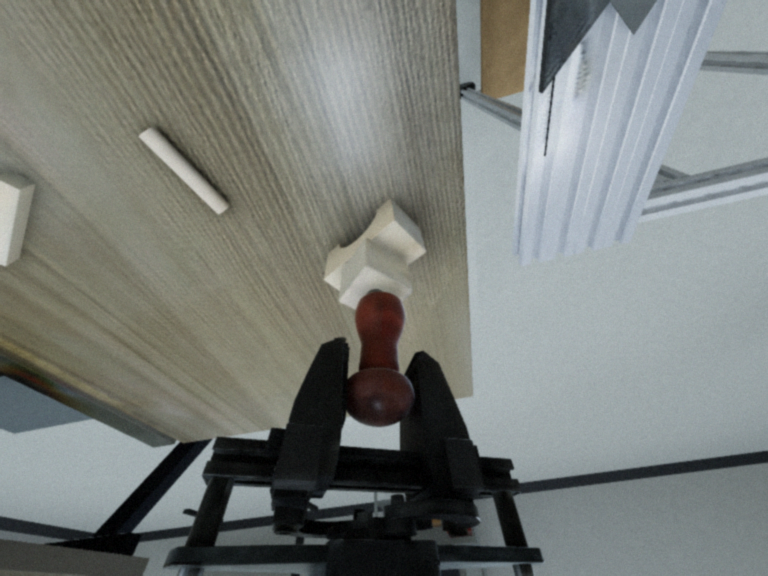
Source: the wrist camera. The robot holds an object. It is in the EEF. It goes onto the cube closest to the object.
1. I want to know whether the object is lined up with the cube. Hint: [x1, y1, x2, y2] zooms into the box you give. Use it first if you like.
[290, 190, 530, 430]
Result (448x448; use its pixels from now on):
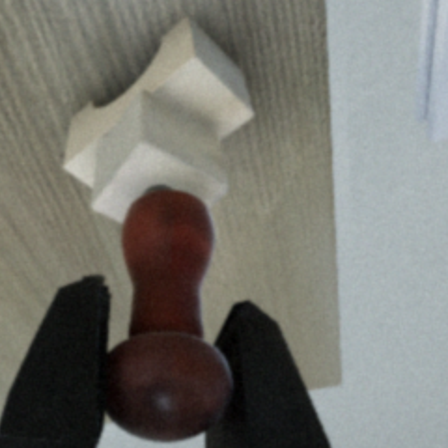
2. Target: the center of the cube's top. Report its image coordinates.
(159, 199)
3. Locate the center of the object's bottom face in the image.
(168, 219)
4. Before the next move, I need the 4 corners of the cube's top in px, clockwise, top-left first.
(143, 141), (232, 190), (172, 247), (86, 209)
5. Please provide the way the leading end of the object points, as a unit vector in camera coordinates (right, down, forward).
[0.01, -0.68, 0.74]
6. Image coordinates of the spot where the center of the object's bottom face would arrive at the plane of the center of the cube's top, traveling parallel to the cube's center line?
(167, 199)
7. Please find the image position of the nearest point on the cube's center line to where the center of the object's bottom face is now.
(160, 220)
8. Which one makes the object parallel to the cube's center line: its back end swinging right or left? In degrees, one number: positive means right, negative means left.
4
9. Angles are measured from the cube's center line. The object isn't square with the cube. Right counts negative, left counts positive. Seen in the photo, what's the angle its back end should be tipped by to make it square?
-4°
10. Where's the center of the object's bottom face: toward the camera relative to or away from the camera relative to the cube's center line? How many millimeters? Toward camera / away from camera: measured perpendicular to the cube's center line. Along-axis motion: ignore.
0.1 mm toward
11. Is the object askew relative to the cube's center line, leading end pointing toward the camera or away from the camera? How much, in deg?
2° toward
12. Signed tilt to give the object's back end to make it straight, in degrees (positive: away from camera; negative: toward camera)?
-2°
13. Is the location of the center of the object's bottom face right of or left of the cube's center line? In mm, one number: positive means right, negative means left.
2.4
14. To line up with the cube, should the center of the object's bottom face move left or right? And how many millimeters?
2.4 mm left
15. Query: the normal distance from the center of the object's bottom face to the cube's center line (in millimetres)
2.4
